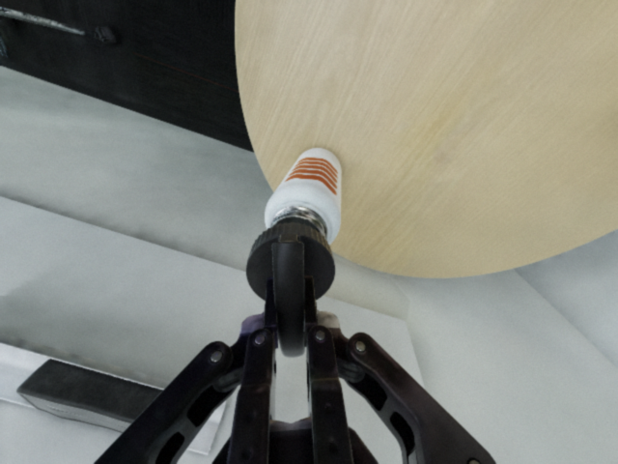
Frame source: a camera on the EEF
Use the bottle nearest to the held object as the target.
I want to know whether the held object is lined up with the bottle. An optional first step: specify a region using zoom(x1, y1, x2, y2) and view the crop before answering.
zoom(150, 140, 380, 370)
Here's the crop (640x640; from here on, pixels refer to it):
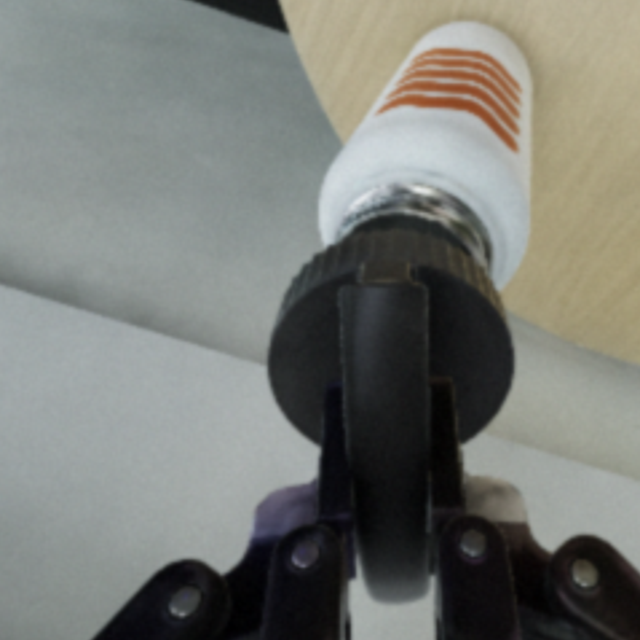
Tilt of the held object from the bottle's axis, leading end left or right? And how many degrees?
9° left
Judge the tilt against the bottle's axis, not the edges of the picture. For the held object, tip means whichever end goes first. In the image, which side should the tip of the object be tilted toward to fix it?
Right
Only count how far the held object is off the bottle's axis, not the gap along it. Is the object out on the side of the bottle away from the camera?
No
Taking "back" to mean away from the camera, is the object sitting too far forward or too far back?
too far forward
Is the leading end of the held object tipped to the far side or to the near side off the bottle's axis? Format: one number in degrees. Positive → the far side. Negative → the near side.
10
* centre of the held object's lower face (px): [393, 331]
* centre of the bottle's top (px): [406, 277]
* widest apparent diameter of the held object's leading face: 226 px
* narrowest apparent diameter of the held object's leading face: 191 px
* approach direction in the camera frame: [0.13, -0.54, 0.83]
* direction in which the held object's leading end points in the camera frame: [-0.07, -0.44, 0.90]
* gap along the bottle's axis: 4.04 cm
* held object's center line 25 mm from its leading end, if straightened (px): [374, 392]
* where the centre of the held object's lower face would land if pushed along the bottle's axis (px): [416, 258]
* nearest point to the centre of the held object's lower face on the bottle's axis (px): [382, 351]
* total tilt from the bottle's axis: 14°
